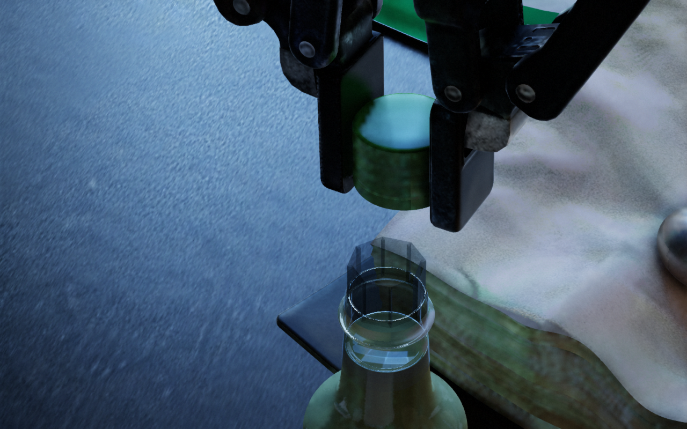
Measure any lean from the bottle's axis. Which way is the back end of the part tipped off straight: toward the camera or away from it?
The back end is tipped away from the camera.
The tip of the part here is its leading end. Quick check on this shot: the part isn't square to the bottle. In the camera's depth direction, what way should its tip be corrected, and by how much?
Away from the camera, 4°
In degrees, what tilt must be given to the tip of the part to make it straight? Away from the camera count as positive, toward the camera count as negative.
+4°
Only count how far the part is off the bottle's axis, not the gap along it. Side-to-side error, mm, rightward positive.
4 mm
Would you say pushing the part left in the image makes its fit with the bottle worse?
No
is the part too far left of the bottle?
no
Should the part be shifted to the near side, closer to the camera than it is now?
No
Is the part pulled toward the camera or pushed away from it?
pulled
